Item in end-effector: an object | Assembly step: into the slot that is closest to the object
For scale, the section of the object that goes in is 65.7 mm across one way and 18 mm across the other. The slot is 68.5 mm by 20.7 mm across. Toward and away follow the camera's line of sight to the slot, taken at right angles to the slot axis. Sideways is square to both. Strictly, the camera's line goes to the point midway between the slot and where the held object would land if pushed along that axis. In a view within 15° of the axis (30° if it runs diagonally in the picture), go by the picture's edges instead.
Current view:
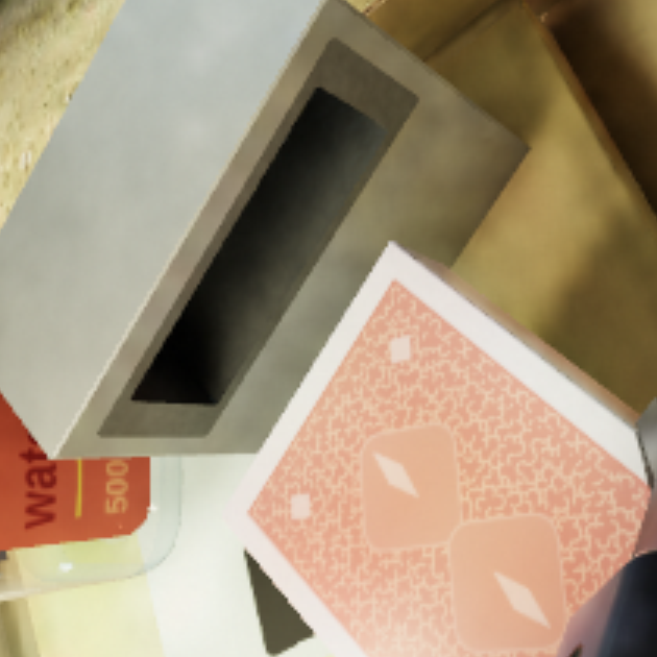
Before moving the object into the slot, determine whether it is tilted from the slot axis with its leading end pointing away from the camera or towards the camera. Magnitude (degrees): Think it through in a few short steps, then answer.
If it were straight, the object would be seen about 57° from end-on
It's seen about 53° from end-on
Its rear end leans 57 - 53 = 4° towards the camera, so its leading end points away from the camera
Answer: Away, 4°
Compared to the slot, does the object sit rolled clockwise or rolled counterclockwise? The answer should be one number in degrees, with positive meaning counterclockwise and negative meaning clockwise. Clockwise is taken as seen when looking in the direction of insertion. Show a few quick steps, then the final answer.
Across its leading end, its midline runs from (251,514) to (417,251)
Matched to the slot, that would run from (255,514) to (414,250)
So it's rolled about 2° clockwise
Answer: -2
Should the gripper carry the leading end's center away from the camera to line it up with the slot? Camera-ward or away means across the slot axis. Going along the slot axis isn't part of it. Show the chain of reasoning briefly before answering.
Leading end at (332,386), slot at (261,261)
Gap along the axis ≈ 18.1 mm
Pushed straight in, it lands at (281,335)
Its miss has a component of 67.6 px away from the camera
Scale that way ≈ 3.35 px/mm
Offset = 67.6 / 3.35 = 20.2 mm
Answer: No
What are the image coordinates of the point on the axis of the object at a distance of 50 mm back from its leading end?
(499,545)
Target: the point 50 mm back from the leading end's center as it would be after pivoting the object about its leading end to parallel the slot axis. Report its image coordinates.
(500,553)
